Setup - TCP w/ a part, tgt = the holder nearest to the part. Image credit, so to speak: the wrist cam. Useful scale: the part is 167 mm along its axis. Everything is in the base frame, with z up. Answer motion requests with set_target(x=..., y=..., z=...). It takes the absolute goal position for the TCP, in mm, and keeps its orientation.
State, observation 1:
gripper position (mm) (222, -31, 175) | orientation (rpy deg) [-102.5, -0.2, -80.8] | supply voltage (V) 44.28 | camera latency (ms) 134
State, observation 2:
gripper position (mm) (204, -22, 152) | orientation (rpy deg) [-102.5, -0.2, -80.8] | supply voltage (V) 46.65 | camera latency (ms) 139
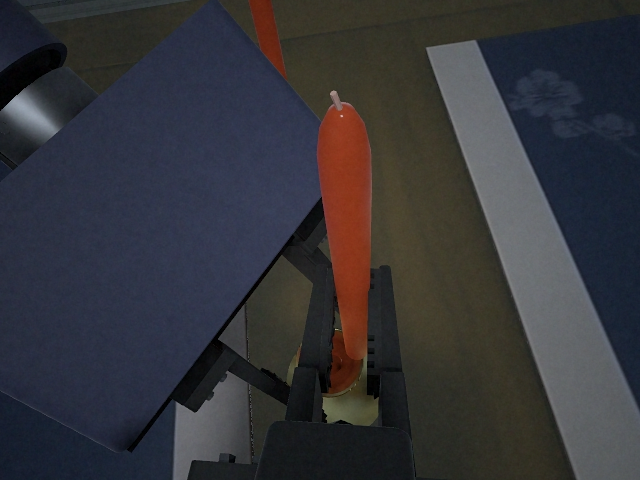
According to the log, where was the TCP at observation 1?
(222, -31, 175)
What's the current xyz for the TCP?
(204, -22, 152)
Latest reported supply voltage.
46.65 V
